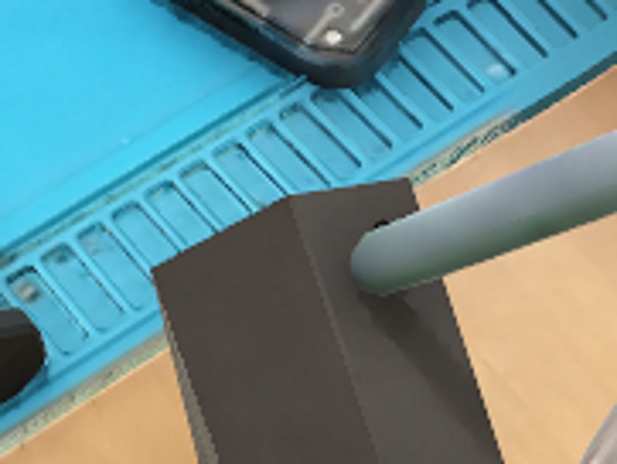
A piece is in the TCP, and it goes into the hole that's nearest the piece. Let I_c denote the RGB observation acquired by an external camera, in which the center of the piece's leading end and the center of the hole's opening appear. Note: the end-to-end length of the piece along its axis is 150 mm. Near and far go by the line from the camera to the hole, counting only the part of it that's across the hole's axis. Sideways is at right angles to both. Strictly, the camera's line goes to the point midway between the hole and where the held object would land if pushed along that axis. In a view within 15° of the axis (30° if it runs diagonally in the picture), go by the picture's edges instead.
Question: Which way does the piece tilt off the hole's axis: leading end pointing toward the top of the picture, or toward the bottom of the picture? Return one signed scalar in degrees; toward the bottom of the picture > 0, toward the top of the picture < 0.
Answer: -1

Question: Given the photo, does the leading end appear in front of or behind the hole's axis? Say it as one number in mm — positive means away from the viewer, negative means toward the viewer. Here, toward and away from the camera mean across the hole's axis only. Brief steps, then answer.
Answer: Leading end at (362, 269), hole at (392, 259)
Gap along the axis ≈ 0.4 mm
Pushed straight in, it lands at (360, 271)
Its miss has a component of 34.6 px toward the viewer
Scale that way ≈ 6.62 px/mm
Offset = 34.6 / 6.62 = 5.2 mm
So: -5.2

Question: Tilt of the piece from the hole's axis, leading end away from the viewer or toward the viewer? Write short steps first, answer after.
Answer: If it were straight, the piece would be seen about 48° from end-on
It's seen about 38° from end-on
Its rear end leans 48 - 38 = 10° toward the viewer, so its leading end points away from the viewer
So: Away
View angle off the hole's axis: 49 degrees
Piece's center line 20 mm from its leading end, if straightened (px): (511, 201)
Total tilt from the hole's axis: 10 degrees
